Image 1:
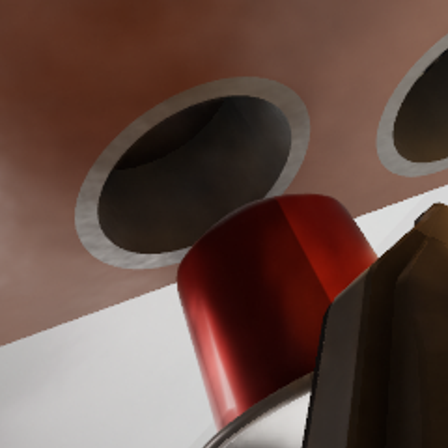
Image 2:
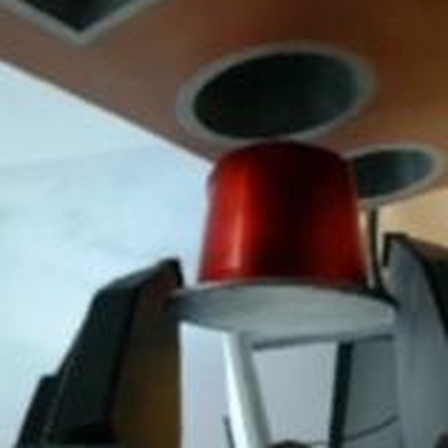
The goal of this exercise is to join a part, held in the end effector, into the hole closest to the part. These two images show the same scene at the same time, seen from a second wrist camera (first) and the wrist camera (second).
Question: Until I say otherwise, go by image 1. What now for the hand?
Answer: Swing the part's tail end 8° to the right and 5° nearer to the camera, pivoting on its leading end. Shift the part 2.5 mm to the left and 3.9 mm nearer to the camera. Then slide it straight in.
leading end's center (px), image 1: (251, 223)
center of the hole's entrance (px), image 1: (198, 178)
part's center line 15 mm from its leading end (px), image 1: (297, 324)
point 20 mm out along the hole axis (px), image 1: (273, 294)
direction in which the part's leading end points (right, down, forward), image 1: [-0.39, -0.76, 0.52]
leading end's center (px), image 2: (283, 152)
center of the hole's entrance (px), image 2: (276, 100)
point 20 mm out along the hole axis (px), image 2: (296, 210)
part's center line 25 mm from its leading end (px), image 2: (281, 296)
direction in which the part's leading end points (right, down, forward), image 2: [0.02, -0.97, 0.24]
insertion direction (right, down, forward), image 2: [-0.15, -0.96, 0.23]
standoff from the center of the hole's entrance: 7.7 mm
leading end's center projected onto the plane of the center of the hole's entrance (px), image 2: (276, 113)
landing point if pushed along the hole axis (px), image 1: (223, 182)
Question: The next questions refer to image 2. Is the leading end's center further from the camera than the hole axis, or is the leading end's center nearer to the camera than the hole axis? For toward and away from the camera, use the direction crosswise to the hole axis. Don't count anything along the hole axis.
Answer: further
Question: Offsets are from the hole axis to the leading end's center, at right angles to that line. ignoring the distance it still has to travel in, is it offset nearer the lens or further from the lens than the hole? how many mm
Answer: further from the lens, 4.6 mm
